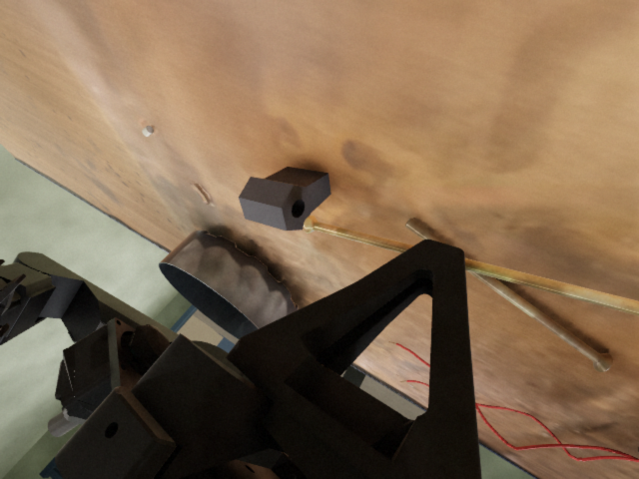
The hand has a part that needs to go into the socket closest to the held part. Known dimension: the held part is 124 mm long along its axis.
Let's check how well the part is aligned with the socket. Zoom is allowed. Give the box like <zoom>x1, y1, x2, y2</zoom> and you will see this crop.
<zoom>240, 150, 380, 290</zoom>
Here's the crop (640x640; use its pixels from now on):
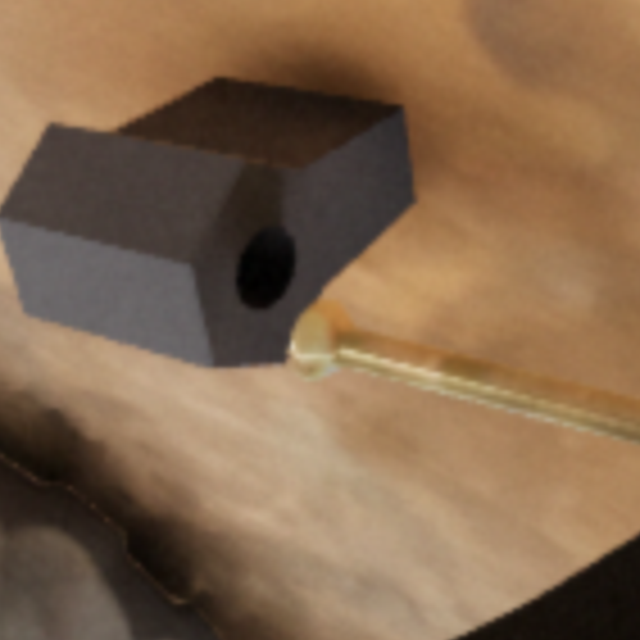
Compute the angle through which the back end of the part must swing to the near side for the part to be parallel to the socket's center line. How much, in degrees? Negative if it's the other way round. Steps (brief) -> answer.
Leading end at (311, 337)
30 mm back along its center line: (583, 407)
If it were straight, that would be at (577, 408)
The difference has a component of 6.0 px to the far side
At about 4.53 px/mm, that's 6.0 / 4.53 = 1.3 mm
Its back end leans asin(1.3 / 30) = 2° that way, so its leading end points to the near side
=> 2
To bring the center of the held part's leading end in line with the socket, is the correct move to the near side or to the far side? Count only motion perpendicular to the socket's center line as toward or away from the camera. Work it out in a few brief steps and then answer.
Leading end at (311, 337), socket at (266, 268)
Gap along the axis ≈ 9.4 mm
Pushed straight in, it lands at (239, 317)
Its miss has a component of 14.5 px to the near side
Scale that way ≈ 5.81 px/mm
Offset = 14.5 / 5.81 = 2.5 mm
=> far side
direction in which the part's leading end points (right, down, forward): [-0.84, -0.24, 0.49]
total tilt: 3°
